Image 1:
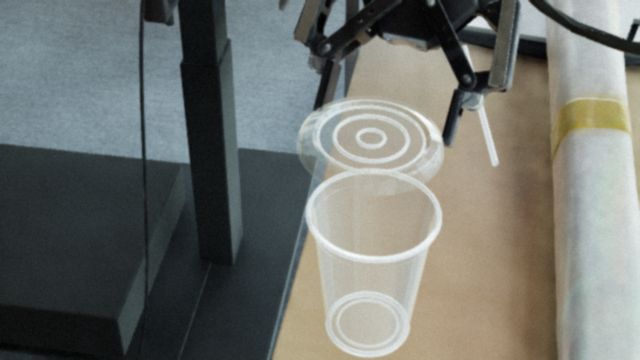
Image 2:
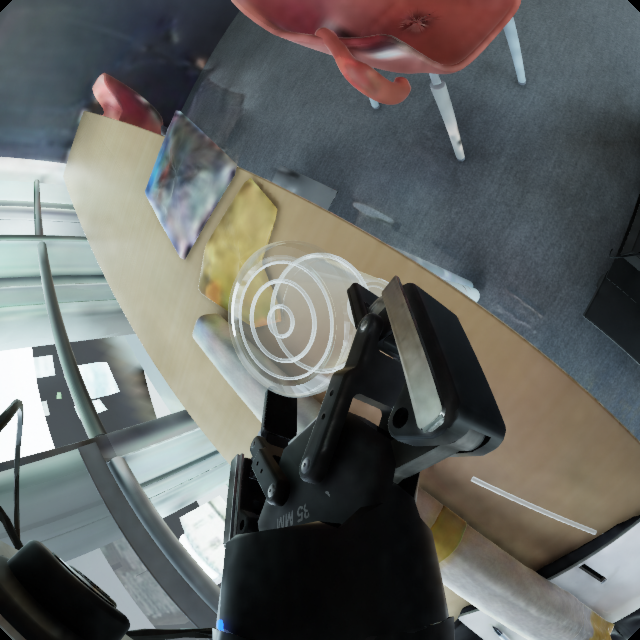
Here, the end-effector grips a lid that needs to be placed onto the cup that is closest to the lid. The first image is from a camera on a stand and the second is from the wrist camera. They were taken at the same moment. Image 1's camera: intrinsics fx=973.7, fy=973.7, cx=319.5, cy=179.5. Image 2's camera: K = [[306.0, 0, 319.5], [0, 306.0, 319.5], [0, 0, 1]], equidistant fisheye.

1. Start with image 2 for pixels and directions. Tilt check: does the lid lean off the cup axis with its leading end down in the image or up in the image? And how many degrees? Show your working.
Leading end at [288, 319]
10 mm back along its center line: [278, 321]
If it were straight, that would be at [278, 321]
The difference has a component of 0.5 px down in the image
At about 1.7 px/mm, that's 0.5 / 1.7 = 0.3 mm
Its tail end leans asin(0.3 / 10) = 2° that way, so its leading end points up in the image
Answer: 2° up
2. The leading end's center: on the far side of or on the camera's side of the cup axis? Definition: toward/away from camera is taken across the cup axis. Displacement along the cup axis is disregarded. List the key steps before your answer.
Image 2: leading end at [288, 319], cup at [315, 313]
Image 1: leading end at [370, 147], cup at [373, 211]
Let g be the gap along the axis, d the offset away from image 2's camera, and s the offset downward in image 2
s ≈ 1.9 mm
In image 2 it looks 16.6 mm out along the axis: 0.55 g + 0.84 d - 0.01 s = 16.6
In image 1 it looks 41.8 mm out along the axis: 0.74 g - 0.56 d + 0.38 s = 41.8
Solving: g = 47.1 mm, d = -11.1 mm
Answer: Camera's side
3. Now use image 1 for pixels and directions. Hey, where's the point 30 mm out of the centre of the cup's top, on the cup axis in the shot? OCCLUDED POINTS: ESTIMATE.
[375, 178]
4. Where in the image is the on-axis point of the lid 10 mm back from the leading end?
[371, 135]
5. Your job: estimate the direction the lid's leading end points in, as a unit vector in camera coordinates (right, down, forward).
[-0.03, 0.76, 0.64]
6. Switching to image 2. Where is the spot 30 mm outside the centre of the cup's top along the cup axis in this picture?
[291, 316]
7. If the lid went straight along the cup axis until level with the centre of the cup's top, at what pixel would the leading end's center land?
[328, 314]
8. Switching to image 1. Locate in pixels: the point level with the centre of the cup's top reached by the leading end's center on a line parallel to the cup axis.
[367, 200]
